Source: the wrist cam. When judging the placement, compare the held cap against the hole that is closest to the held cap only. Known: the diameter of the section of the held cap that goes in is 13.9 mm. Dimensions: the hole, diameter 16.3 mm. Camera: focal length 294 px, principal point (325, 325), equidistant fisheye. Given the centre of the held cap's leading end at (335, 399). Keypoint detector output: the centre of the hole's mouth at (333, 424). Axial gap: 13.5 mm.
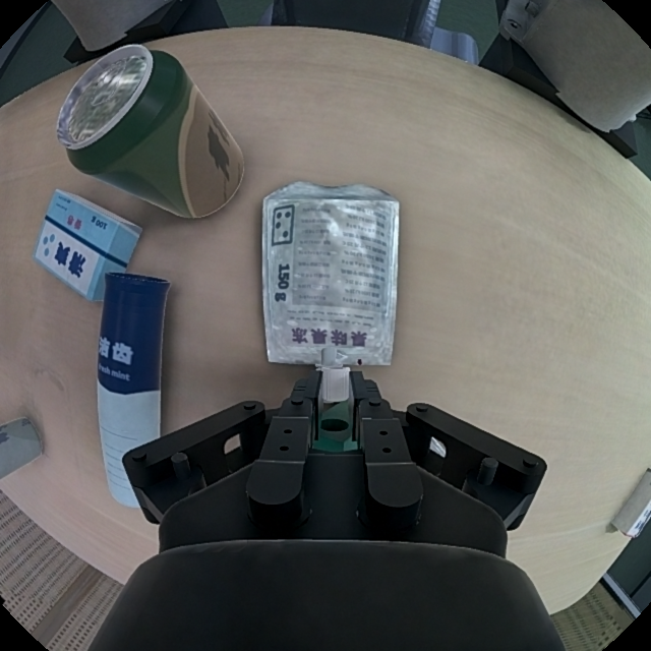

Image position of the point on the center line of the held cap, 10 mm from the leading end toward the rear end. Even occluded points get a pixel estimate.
(335, 381)
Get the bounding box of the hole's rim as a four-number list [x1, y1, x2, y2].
[318, 418, 349, 431]
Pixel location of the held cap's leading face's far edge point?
(335, 397)
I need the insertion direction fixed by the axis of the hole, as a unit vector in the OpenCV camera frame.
[-0.03, 0.99, 0.11]
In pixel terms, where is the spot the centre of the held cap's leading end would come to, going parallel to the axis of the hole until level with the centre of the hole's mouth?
(334, 422)
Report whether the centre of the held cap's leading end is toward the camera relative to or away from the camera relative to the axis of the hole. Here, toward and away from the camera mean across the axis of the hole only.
Away
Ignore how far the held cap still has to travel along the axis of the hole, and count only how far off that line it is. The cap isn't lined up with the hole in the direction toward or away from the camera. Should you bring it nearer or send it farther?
Nearer
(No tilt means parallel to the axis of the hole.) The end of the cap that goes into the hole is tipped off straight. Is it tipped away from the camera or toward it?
toward
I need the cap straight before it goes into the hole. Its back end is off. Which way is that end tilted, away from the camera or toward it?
Away from the camera.
